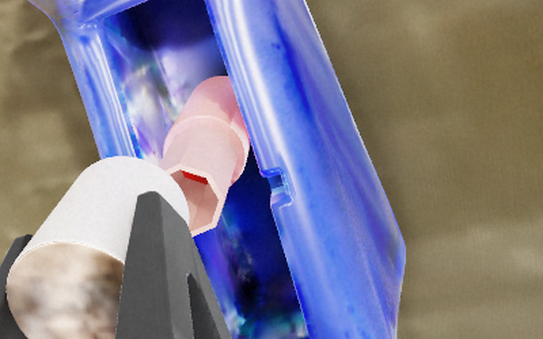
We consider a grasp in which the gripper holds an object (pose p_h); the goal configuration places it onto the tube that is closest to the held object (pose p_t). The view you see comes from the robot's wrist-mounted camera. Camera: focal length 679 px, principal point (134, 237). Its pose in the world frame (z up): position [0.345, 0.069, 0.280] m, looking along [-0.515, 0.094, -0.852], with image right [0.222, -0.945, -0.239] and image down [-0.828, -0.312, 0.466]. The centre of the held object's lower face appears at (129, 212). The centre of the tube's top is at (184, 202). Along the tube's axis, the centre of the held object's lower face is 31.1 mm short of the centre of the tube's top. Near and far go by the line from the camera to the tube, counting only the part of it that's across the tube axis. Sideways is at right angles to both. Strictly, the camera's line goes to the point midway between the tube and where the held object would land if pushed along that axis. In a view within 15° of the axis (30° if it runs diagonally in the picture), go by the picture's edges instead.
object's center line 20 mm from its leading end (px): (103, 260)
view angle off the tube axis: 27°
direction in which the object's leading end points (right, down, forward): [0.24, -0.48, 0.84]
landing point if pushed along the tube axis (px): (159, 158)
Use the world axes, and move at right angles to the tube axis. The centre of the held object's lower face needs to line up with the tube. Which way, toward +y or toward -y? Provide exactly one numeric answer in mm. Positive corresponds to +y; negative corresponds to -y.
-9
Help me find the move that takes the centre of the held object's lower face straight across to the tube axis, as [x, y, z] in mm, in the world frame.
[-9.6, -9.1, 0.0]
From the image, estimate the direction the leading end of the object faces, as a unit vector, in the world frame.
[0.02, 0.00, -1.00]
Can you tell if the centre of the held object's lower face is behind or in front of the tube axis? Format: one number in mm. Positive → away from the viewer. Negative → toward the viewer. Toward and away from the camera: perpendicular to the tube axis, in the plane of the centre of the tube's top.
-8
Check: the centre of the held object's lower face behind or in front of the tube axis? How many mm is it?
8 mm in front
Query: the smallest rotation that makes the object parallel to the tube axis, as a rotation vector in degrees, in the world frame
[0, 1, 0]
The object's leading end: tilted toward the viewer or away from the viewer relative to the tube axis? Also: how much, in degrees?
1° toward
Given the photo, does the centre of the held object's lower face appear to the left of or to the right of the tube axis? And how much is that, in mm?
10 mm left
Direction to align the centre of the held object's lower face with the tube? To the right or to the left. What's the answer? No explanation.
right
